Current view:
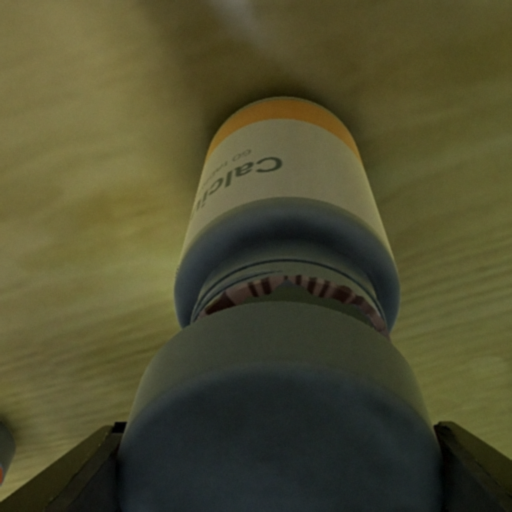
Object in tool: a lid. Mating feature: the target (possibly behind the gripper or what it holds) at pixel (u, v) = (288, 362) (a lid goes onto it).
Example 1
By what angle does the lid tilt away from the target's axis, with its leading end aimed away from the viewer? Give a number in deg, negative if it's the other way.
7
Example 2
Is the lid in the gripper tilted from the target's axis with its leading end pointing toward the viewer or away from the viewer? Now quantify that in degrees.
7° away
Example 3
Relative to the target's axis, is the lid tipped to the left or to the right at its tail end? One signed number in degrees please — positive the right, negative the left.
0
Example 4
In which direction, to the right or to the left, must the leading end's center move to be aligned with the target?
right
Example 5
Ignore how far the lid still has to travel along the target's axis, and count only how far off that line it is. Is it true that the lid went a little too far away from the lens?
Yes
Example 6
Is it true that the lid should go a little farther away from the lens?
No
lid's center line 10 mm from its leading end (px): [278, 468]
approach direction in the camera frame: [0.03, -0.54, 0.84]
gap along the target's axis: 14 mm
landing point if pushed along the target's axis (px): [277, 368]
